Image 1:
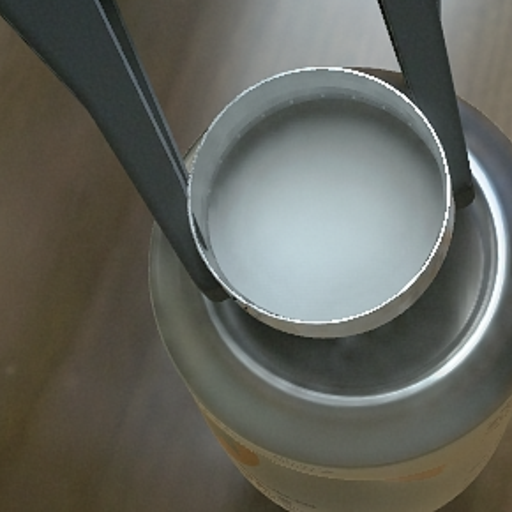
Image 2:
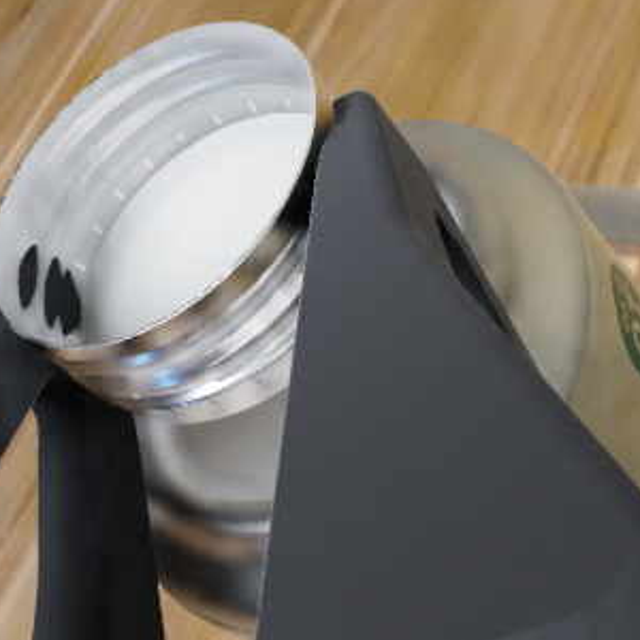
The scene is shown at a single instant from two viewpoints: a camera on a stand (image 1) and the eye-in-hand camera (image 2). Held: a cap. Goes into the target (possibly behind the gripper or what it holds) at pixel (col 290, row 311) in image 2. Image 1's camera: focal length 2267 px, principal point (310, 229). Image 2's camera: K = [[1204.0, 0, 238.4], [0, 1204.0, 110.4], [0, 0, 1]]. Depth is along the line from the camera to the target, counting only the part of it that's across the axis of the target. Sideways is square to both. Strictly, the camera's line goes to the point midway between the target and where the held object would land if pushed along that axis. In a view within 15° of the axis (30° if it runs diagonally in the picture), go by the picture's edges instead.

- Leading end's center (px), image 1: (330, 218)
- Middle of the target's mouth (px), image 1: (351, 253)
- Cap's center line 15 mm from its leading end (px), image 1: (319, 197)
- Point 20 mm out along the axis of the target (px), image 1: (349, 226)
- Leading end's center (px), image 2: (234, 265)
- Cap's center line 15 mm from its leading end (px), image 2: (154, 183)
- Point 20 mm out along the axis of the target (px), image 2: (183, 216)
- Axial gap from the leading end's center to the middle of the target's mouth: 14 mm
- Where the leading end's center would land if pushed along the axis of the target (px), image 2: (306, 329)
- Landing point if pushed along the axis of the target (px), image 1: (331, 237)
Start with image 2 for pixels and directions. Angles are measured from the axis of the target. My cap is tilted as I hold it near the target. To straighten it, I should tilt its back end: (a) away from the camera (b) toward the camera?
a
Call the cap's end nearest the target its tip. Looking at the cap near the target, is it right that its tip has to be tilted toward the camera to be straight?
Yes
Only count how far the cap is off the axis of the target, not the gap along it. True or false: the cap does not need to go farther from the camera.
False
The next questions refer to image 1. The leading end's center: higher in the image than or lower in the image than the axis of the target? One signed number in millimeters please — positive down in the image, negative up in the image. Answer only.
-3
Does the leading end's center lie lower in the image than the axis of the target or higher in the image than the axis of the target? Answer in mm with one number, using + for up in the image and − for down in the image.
3
